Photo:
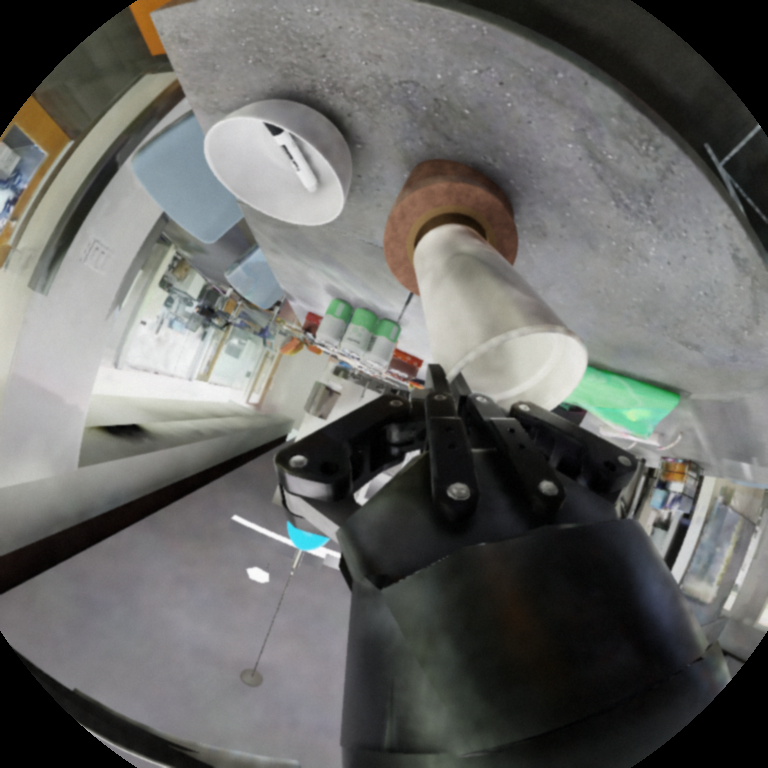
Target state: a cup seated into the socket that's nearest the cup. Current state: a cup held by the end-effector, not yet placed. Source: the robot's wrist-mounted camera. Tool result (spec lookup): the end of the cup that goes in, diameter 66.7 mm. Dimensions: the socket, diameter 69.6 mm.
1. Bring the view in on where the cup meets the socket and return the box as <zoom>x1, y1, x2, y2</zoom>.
<zoom>250, 110, 530, 390</zoom>
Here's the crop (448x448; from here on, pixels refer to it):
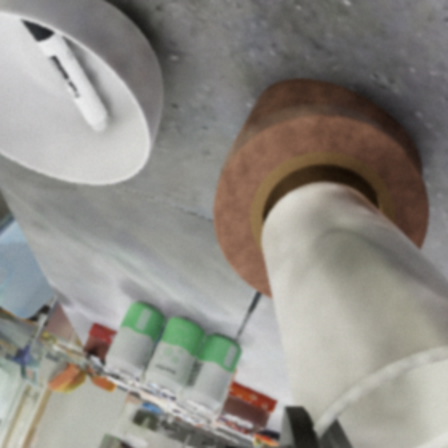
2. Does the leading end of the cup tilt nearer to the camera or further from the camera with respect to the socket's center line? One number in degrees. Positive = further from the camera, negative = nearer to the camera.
-6
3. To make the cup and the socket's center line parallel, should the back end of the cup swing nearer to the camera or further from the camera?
Nearer
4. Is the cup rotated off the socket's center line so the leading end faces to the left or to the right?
Left
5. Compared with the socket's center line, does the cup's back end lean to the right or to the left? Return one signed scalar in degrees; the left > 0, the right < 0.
-9
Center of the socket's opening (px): (323, 220)
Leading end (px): (319, 234)
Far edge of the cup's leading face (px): (329, 280)
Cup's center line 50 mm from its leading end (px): (348, 284)
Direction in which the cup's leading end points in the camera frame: [-0.11, -0.78, 0.62]
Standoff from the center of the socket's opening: 17.9 mm
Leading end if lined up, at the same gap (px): (326, 233)
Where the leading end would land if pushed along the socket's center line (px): (316, 221)
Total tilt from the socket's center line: 11°
